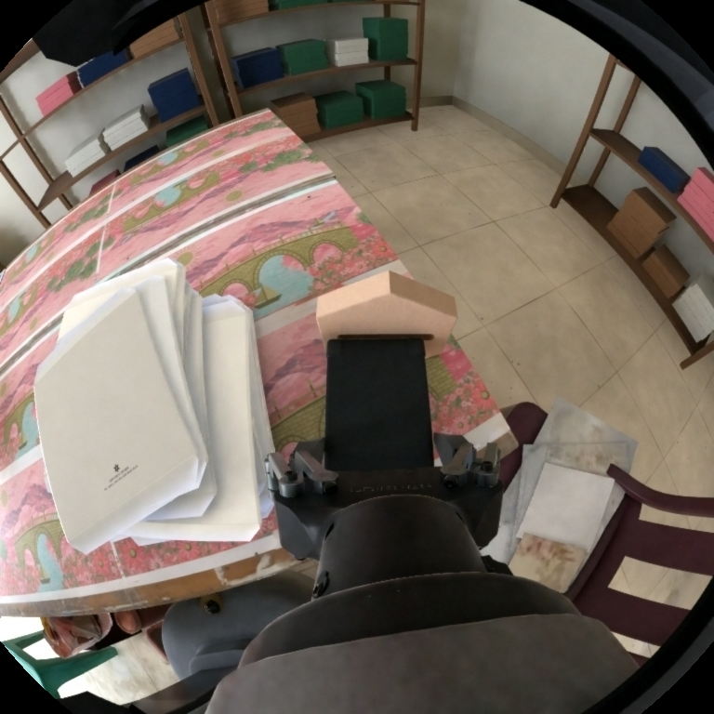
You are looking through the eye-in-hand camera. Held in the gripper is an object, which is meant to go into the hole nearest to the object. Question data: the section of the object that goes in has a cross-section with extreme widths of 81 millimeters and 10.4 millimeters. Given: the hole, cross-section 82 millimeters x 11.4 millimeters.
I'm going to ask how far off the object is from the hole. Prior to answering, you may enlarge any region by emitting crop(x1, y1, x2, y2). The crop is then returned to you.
crop(290, 280, 480, 470)
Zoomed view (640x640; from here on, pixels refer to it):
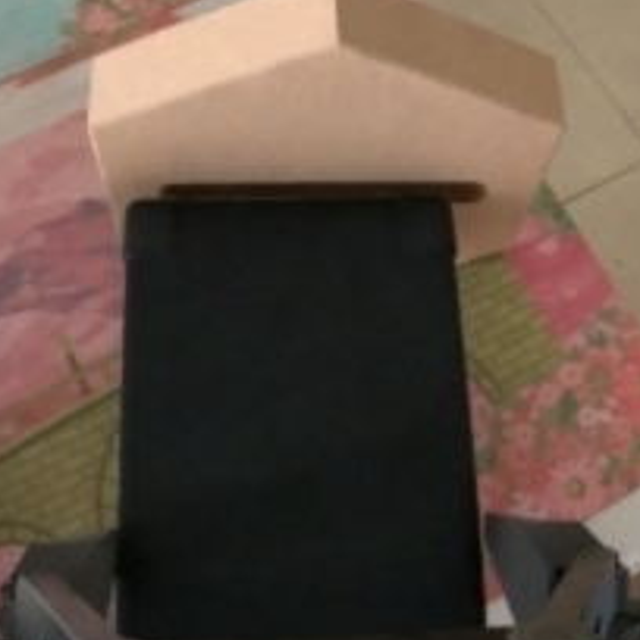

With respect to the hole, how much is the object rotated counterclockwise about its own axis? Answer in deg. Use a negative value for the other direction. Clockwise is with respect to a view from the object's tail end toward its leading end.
0

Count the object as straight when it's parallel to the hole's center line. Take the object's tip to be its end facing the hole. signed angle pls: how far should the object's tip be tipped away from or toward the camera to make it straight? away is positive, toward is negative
-2°

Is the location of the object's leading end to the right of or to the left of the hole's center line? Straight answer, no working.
left

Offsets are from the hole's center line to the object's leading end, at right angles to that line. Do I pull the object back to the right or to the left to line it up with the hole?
right
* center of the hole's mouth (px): [324, 193]
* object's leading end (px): [288, 198]
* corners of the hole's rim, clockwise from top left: [156, 183], [491, 182], [483, 203], [160, 205]
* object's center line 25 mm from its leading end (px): [291, 290]
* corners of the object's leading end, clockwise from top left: [127, 194], [447, 187], [442, 203], [131, 210]
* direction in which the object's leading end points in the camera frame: [-0.01, -0.89, 0.45]
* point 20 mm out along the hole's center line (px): [326, 266]
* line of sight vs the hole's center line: 62 deg
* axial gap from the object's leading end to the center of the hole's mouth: 2 mm
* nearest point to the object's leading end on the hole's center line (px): [324, 199]
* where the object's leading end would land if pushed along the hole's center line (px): [287, 192]
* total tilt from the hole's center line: 2 deg
